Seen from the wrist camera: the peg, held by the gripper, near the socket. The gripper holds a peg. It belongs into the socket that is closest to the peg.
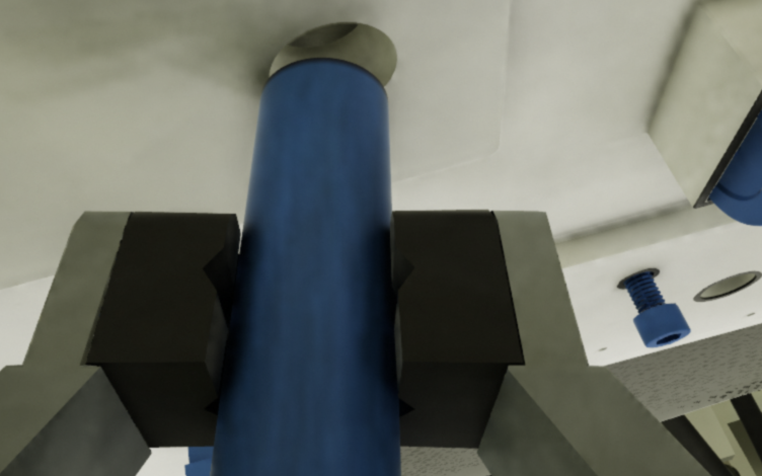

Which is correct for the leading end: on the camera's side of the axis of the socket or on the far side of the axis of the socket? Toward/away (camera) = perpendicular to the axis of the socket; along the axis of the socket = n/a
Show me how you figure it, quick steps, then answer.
Leading end at [324, 102], socket at [334, 72]
Gap along the axis ≈ 5.0 mm
Pushed straight in, it lands at [316, 73]
Its miss has a component of 3.4 px towards the camera
Scale that way ≈ 5.15 px/mm
Offset = 3.4 / 5.15 = 0.7 mm
=> camera's side

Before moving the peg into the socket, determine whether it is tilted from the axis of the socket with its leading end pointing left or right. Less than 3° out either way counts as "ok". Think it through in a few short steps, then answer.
Leading end at [324, 102]
30 mm back along its center line: [313, 325]
If it were straight, that would be at [384, 327]
The difference has a component of 66.8 px left
At about 10.14 px/mm, that's 66.8 / 10.14 = 6.6 mm
Its rear end leans asin(6.6 / 30) = 13° that way, so its leading end points right
=> right

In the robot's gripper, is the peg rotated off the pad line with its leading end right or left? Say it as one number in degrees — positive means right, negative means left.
+1

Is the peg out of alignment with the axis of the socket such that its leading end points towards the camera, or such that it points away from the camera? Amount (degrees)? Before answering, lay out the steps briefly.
If it were straight, the peg would be seen about 51° from end-on
It's seen about 46° from end-on
Its rear end leans 51 - 46 = 5° towards the camera, so its leading end points away from the camera
=> away, 5°
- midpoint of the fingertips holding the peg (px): [316, 236]
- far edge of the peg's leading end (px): [335, 143]
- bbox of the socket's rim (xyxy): [270, 23, 396, 114]
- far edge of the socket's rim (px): [344, 111]
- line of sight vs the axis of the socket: 48°
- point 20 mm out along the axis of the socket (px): [370, 200]
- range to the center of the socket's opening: 8.8 cm
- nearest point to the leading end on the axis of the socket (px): [342, 100]
